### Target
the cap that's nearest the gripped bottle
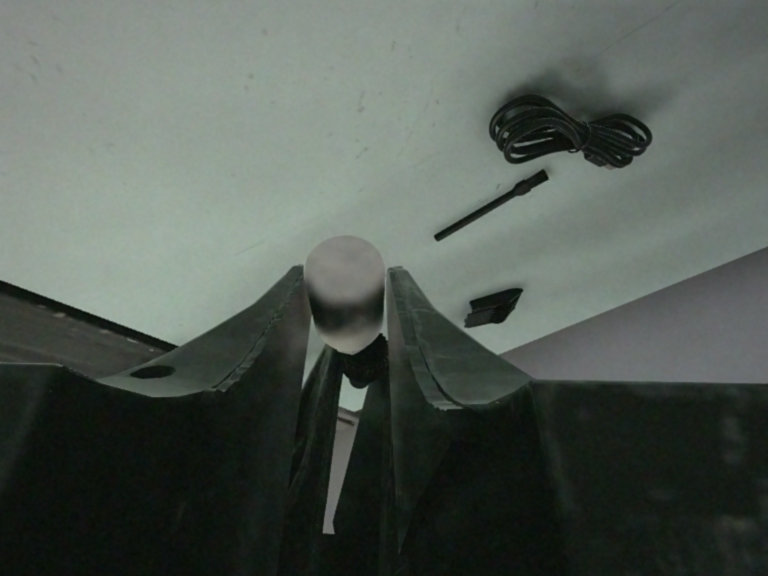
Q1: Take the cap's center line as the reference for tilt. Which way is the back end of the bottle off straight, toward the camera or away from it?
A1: Toward the camera, by 7.0°.
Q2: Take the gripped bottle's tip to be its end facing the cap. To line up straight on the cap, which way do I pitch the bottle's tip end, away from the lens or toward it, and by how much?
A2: Toward the lens, 7.0°
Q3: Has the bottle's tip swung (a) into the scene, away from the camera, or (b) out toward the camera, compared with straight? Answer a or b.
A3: a
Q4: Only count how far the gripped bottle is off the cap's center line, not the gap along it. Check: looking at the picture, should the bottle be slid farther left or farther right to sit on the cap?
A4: Farther right
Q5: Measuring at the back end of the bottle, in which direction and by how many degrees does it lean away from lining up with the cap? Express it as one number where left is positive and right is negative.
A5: +5.1°
